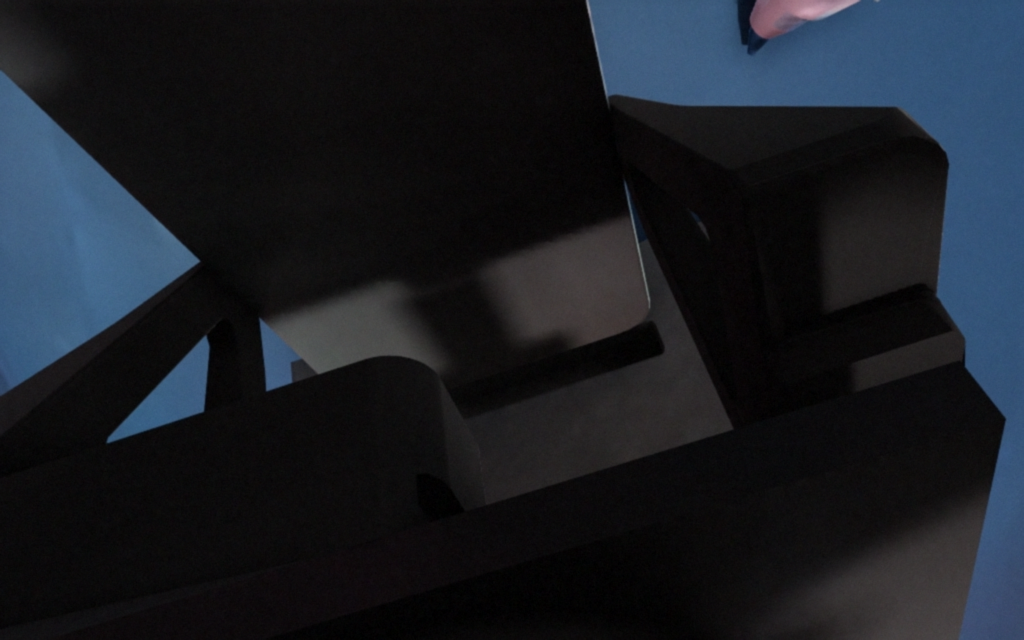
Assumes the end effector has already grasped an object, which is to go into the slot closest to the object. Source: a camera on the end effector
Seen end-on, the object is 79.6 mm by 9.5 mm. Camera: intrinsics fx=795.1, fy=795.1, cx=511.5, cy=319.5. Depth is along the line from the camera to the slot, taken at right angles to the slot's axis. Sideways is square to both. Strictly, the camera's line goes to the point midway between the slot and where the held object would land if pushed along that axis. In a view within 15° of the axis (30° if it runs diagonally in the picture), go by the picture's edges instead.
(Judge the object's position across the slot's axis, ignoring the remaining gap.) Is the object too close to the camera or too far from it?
Too far
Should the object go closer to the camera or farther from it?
Closer
